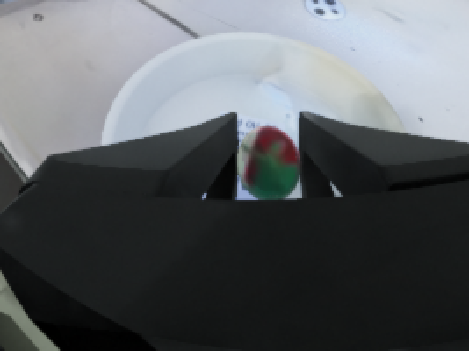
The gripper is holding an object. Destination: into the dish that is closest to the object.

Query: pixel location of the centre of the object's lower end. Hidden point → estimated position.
[268, 167]
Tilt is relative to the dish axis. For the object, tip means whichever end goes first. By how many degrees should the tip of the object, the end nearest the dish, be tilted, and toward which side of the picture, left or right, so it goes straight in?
8° to the left
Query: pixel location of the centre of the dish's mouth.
[268, 140]
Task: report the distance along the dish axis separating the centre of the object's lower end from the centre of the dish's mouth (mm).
3.2
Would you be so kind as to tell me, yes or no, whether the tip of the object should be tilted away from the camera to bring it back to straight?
No
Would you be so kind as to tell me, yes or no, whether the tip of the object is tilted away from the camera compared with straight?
Yes
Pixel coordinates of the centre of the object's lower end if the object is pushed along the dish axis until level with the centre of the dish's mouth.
[266, 172]
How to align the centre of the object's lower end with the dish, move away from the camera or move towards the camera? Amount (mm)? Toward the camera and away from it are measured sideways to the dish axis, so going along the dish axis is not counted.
12.1 mm away
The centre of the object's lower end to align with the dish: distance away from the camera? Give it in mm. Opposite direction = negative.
12.1
